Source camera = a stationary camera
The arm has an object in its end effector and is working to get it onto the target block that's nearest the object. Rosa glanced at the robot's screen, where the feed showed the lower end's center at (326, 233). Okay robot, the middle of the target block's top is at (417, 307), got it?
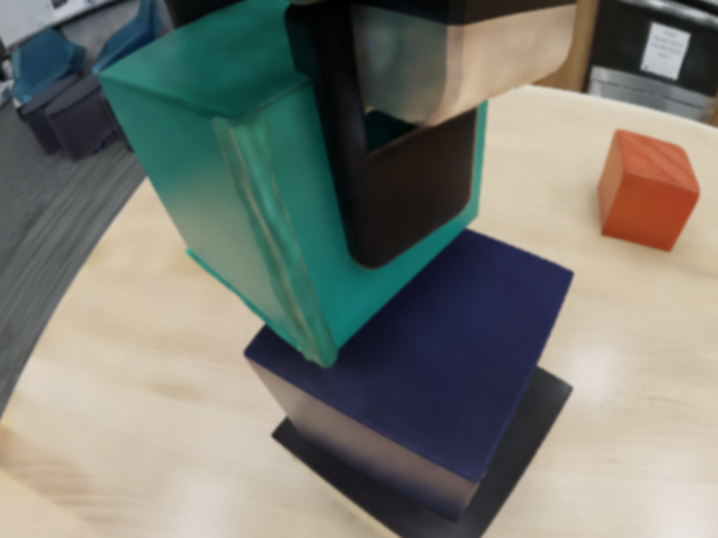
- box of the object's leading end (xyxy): [184, 147, 482, 374]
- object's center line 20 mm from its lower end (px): (306, 153)
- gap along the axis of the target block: 5.9 mm
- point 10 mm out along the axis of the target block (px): (416, 273)
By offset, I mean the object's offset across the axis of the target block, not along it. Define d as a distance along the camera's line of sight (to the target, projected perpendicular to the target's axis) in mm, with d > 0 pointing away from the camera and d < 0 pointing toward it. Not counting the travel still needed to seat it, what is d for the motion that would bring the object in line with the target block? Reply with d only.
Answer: -17.8
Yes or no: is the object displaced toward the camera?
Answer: No
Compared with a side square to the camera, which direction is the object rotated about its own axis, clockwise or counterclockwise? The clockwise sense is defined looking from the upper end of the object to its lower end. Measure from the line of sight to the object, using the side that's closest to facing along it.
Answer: counterclockwise
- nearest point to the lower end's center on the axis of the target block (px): (416, 288)
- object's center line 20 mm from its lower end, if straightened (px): (306, 153)
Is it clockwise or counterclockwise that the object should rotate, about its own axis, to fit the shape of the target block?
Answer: counterclockwise
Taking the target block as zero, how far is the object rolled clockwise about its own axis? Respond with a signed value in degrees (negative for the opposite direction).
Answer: 10
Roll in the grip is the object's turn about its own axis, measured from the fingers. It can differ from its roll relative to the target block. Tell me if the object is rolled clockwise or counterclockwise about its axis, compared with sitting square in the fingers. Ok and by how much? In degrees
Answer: 10 degrees counterclockwise
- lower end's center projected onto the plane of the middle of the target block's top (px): (331, 252)
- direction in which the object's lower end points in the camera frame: [0.08, 0.52, 0.85]
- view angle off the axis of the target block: 36 degrees
